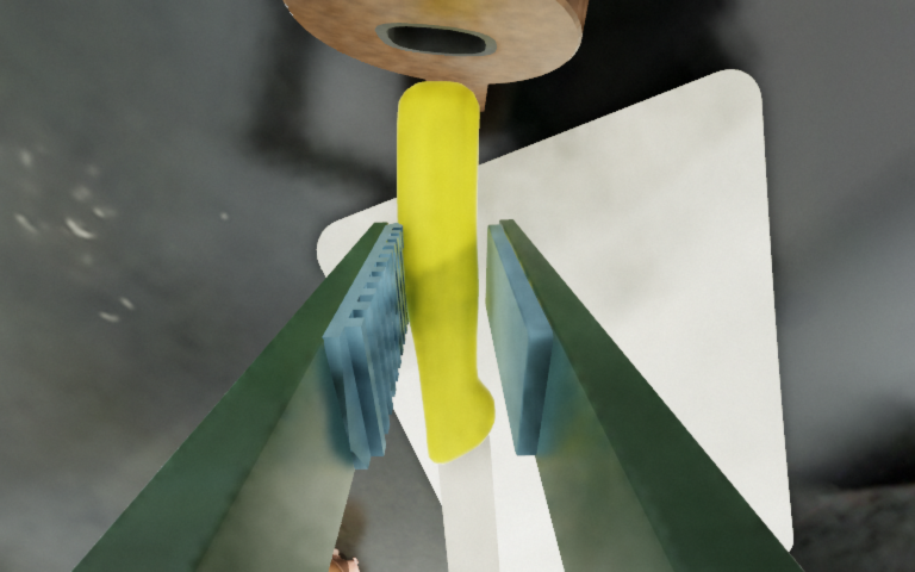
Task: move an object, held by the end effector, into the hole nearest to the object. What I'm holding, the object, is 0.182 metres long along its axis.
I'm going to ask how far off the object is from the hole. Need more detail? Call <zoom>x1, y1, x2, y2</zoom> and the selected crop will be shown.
<zoom>280, 0, 740, 460</zoom>
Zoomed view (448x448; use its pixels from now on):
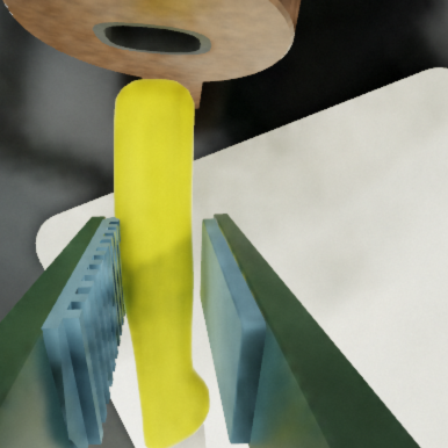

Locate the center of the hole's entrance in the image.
(152, 40)

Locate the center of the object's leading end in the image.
(150, 80)

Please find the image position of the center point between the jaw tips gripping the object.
(161, 260)

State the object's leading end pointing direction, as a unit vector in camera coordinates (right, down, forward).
[-0.05, -1.00, -0.08]

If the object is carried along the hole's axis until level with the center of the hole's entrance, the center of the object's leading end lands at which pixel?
(153, 41)

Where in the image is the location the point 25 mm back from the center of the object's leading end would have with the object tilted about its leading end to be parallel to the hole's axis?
(142, 187)

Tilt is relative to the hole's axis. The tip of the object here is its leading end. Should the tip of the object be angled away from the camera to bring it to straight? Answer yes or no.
no

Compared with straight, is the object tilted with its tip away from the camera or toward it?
It's tilted with its tip away from the camera.

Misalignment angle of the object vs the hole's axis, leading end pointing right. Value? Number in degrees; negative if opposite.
-8

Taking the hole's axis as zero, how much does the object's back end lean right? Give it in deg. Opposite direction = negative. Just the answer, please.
8

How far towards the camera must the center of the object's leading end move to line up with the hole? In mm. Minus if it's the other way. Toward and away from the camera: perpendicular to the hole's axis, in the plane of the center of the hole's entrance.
0.4
